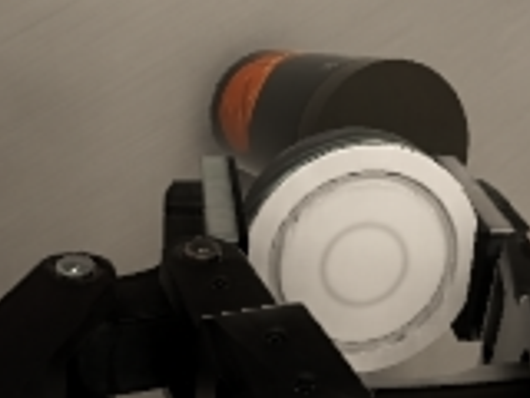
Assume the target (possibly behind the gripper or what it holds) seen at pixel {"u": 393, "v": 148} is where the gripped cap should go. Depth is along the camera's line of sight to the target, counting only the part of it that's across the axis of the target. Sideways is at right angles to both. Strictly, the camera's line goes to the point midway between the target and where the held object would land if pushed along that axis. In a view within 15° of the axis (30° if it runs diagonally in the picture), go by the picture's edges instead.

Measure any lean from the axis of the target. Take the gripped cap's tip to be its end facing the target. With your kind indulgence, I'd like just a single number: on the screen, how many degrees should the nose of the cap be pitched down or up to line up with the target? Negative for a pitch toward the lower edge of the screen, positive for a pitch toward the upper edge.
-9°
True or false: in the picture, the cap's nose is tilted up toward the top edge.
True
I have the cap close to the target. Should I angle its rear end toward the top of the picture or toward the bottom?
Top
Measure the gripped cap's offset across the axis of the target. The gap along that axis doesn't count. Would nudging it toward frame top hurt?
No
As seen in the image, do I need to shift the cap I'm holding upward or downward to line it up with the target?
upward
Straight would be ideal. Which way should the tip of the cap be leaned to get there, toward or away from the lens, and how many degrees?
Toward the lens, 7°
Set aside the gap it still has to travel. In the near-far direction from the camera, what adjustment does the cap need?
Move it farther from the camera.
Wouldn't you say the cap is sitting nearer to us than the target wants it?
Yes
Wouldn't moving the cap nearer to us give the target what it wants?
No
